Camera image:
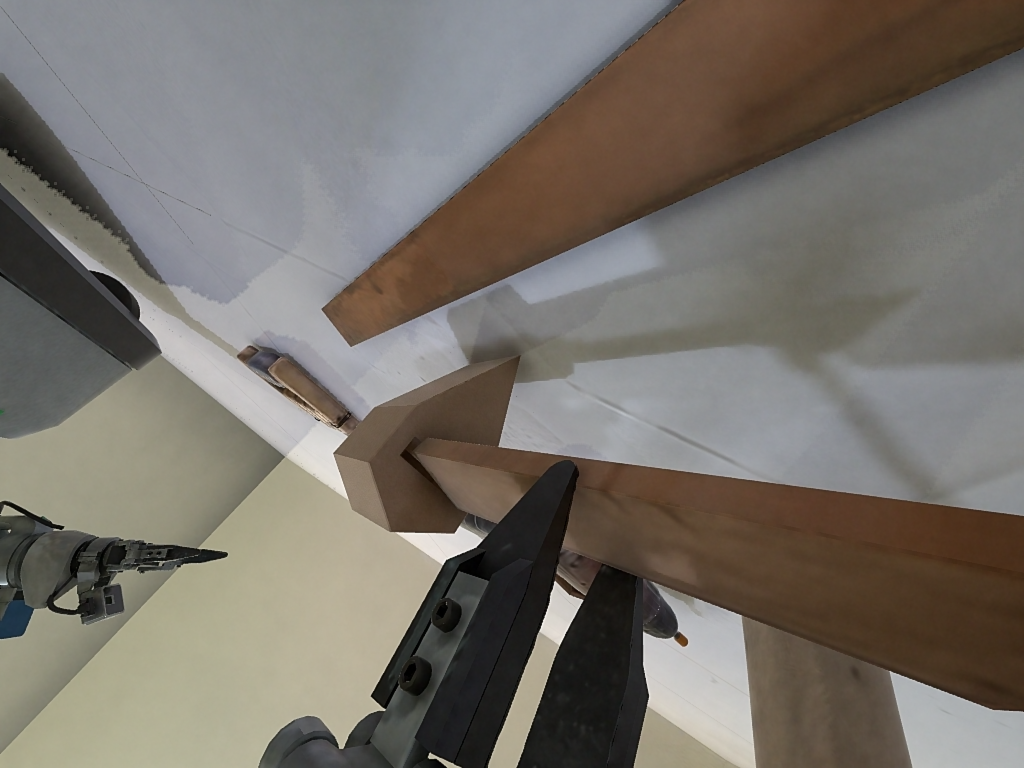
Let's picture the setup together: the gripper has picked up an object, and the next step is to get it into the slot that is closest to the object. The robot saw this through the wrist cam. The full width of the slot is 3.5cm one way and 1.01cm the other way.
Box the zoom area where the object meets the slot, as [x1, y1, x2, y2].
[260, 240, 670, 650]
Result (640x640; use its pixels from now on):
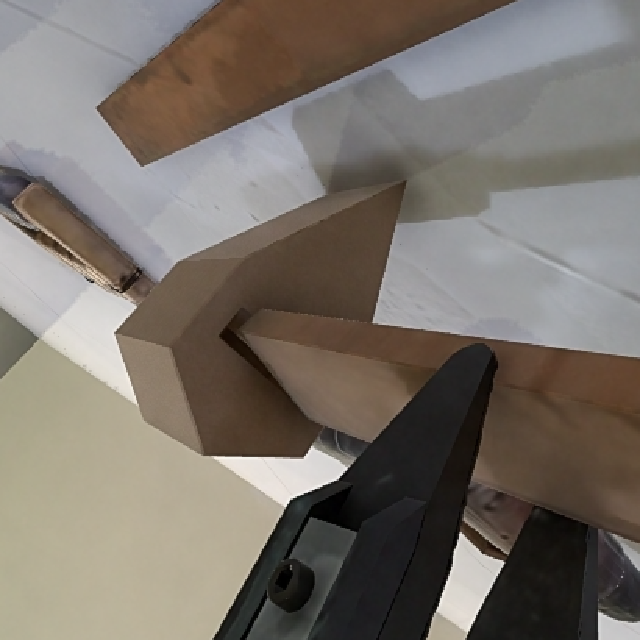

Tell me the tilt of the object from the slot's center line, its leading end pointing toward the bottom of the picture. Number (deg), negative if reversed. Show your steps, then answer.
Leading end at (283, 364)
50 mm back along its center line: (399, 394)
If it were straight, that would be at (396, 390)
The difference has a component of 3.1 px toward the bottom of the picture
At about 4.85 px/mm, that's 3.1 / 4.85 = 0.6 mm
Its back end leans asin(0.6 / 50) = 1° that way, so its leading end points toward the top of the picture
Final answer: -1

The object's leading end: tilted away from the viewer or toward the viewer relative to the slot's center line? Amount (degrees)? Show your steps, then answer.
Leading end at (283, 364)
50 mm back along its center line: (399, 394)
If it were straight, that would be at (396, 390)
The difference has a component of 4.0 px away from the viewer
At about 3.65 px/mm, that's 4.0 / 3.65 = 1.1 mm
Its back end leans asin(1.1 / 50) = 1° that way, so its leading end points toward the viewer
Final answer: Toward, 1°

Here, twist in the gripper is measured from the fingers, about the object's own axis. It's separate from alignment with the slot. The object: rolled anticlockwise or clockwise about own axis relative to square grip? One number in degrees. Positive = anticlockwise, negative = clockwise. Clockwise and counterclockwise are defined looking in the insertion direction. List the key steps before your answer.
Across its leading end, its midline runs from (272, 376) to (295, 352)
Square in the fingers, that would run from (273, 378) to (293, 351)
So it's rolled about 9° clockwise
Final answer: -9

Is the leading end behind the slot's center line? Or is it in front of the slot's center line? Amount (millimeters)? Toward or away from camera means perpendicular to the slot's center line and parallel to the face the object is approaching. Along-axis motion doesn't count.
Behind, 1.6 mm

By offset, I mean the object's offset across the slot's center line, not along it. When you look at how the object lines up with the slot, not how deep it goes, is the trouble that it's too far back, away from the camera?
Yes

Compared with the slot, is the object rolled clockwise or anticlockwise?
Clockwise

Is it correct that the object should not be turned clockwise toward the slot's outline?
Yes
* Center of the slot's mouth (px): (274, 360)
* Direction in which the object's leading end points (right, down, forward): [-0.63, 0.04, 0.78]
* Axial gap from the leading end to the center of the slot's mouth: 2.8 mm
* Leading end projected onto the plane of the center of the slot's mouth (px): (279, 363)
